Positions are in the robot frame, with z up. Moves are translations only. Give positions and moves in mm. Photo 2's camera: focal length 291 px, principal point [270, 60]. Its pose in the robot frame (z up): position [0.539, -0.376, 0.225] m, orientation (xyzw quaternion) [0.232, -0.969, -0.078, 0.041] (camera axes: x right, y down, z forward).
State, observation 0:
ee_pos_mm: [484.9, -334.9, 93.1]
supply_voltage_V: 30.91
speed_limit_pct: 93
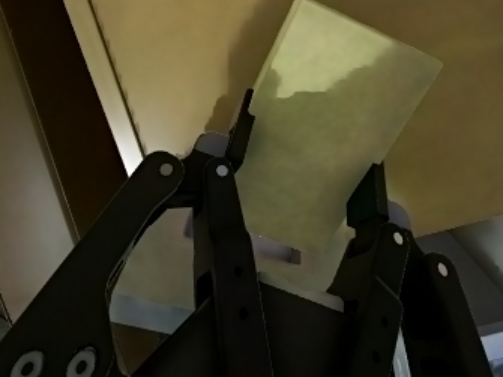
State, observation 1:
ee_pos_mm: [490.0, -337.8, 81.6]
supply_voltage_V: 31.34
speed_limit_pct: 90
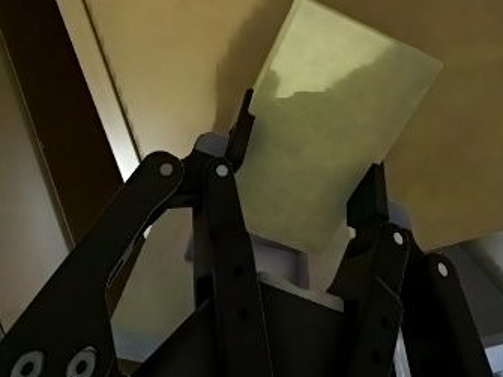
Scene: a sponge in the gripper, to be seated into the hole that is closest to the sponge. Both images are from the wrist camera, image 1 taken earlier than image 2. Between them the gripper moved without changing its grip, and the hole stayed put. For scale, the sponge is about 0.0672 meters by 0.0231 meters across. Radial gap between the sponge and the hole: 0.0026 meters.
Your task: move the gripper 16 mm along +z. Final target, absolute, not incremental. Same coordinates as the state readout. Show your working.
Now at [490.0, -337.8, 81.6]
Move by [0.0, 0.0, 16.0]
x: 490.0 + 0.0 = 490.0
y: -337.8 + 0.0 = -337.8
z: 81.6 + 16.0 = 97.6
Final answer: [490.0, -337.8, 97.6]
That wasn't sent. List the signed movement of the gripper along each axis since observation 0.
[5.1, -2.9, -11.5]
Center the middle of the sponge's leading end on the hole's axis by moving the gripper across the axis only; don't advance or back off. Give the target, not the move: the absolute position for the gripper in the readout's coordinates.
[486.9, -339.0, 79.2]
